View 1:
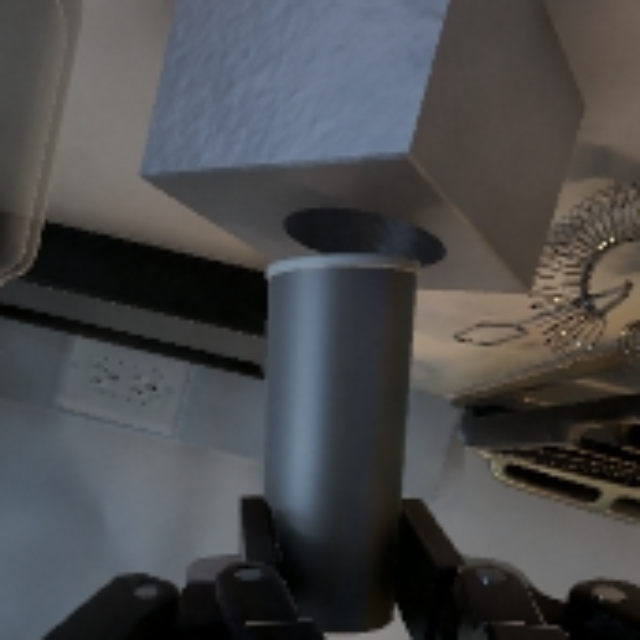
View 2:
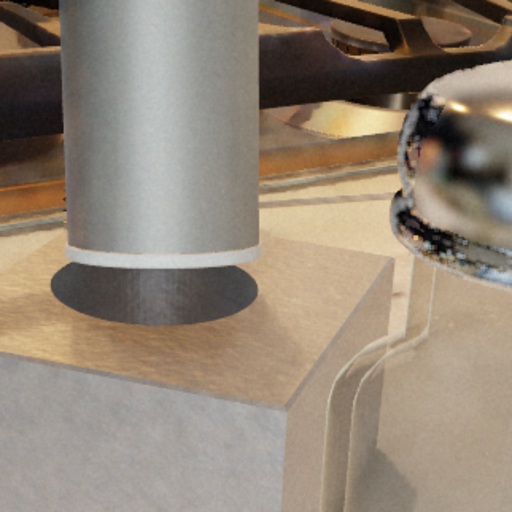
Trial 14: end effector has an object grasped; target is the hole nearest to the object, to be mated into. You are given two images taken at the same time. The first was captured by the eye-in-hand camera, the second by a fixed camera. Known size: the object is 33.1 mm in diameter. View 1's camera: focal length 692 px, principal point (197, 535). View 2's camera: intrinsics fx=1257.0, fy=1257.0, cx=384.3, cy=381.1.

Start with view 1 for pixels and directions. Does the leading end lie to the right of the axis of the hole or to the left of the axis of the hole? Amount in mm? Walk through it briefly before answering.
Leading end at (341, 267), hole at (362, 240)
Gap along the axis ≈ 6.3 mm
Pushed straight in, it lands at (349, 237)
Its miss has a component of 13.7 px left
Scale that way ≈ 4.6 px/mm
Offset = 13.7 / 4.6 = 3.0 mm
Final answer: 3.0 mm left
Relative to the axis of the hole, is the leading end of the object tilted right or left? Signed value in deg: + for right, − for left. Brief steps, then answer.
Leading end at (341, 267)
50 mm back along its center line: (331, 491)
If it were straight, that would be at (284, 487)
The difference has a component of 46.4 px right
At about 4.33 px/mm, that's 46.4 / 4.33 = 10.7 mm
Its back end leans asin(10.7 / 50) = 12° that way, so its leading end points left
Final answer: -12
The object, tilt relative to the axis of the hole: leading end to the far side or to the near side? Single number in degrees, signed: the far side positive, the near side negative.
-6
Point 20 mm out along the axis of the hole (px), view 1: (338, 332)
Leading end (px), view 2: (164, 256)
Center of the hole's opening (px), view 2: (155, 284)
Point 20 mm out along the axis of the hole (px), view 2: (157, 174)
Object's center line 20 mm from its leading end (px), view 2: (162, 137)
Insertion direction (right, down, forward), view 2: [-0.09, 0.90, 0.43]
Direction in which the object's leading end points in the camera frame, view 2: [-0.02, 0.98, 0.22]
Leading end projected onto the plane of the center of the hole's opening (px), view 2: (164, 290)
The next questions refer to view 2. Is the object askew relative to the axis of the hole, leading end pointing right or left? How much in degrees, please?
2° right
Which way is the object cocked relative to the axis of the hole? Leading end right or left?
Right
